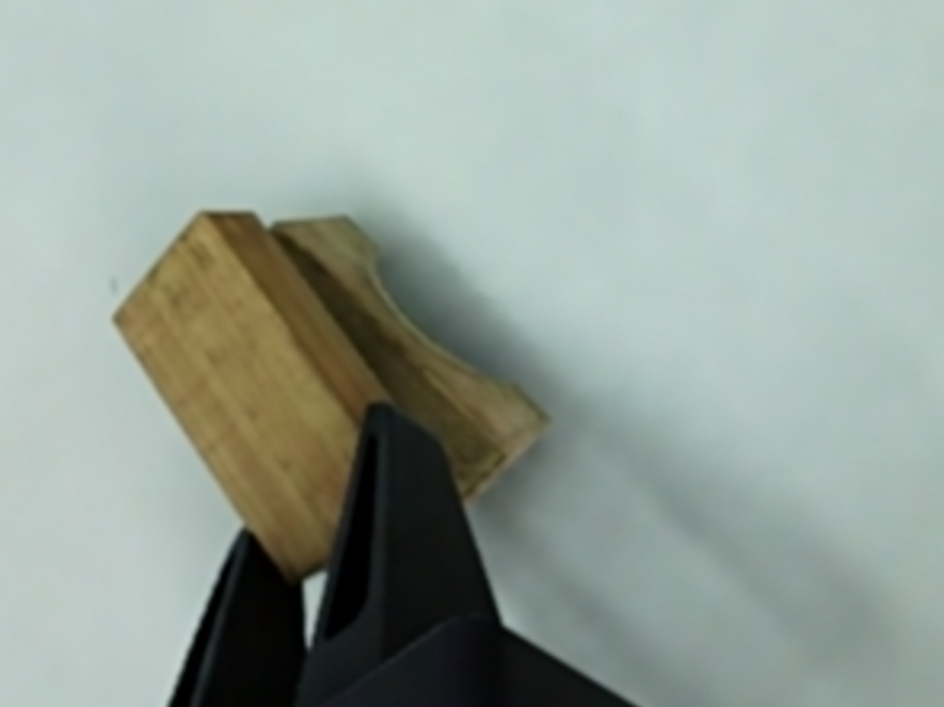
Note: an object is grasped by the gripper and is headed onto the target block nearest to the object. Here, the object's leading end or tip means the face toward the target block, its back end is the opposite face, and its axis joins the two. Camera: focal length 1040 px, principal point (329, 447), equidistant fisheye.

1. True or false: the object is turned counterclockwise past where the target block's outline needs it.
False
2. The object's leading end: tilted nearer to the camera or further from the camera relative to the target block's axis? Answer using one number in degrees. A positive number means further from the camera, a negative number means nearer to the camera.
-3
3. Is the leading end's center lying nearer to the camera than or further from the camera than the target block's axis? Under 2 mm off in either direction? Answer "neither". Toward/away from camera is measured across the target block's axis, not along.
further
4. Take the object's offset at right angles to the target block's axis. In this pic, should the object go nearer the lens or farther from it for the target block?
Nearer
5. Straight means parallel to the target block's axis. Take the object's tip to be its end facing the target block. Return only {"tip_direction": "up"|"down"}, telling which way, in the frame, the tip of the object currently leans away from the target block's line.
{"tip_direction": "down"}
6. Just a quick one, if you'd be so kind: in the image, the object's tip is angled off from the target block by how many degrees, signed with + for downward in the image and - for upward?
+4°
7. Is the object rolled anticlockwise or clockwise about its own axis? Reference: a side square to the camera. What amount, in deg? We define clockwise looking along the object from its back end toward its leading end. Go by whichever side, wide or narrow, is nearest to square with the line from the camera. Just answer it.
27 degrees anticlockwise
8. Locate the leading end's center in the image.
(295, 387)
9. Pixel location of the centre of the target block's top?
(339, 388)
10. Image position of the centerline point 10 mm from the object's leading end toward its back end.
(262, 394)
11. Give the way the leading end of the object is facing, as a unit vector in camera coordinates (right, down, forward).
[0.54, -0.17, 0.83]
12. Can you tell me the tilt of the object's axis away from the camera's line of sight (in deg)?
35
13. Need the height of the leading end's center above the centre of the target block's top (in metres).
0.0058
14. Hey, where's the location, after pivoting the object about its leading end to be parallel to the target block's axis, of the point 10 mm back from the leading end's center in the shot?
(265, 398)
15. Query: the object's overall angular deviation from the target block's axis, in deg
5
